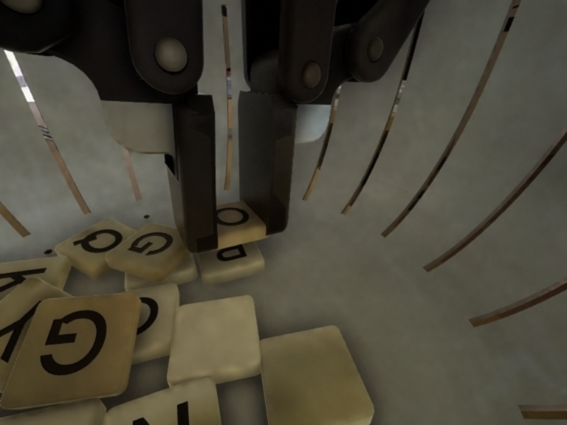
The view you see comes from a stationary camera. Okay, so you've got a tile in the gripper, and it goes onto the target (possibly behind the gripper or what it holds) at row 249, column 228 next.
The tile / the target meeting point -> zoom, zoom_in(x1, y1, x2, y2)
zoom_in(150, 170, 290, 310)
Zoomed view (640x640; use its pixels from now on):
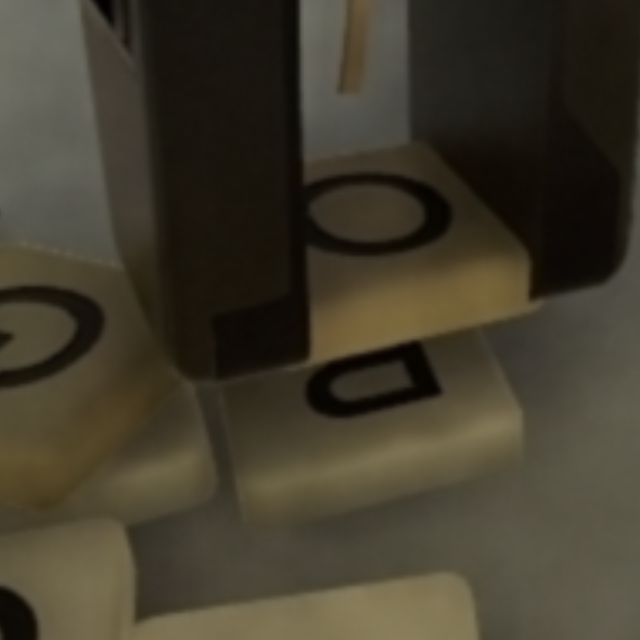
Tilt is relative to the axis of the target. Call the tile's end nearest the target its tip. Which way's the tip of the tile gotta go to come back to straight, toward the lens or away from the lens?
Away
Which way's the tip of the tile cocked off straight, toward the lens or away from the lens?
Toward
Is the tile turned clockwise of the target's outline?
No.
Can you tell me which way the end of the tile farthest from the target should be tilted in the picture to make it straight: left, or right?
Left
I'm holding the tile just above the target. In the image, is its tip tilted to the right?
No
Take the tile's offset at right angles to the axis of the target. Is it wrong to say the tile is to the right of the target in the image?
No
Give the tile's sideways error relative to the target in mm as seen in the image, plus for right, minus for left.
+1.1 mm
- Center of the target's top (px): (358, 363)
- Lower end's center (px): (365, 271)
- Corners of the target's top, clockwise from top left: (203, 315), (453, 265), (530, 416), (236, 489)
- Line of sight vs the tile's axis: 58.7°
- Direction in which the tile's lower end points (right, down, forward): [-0.08, 0.88, 0.46]
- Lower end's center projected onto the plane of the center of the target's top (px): (373, 351)
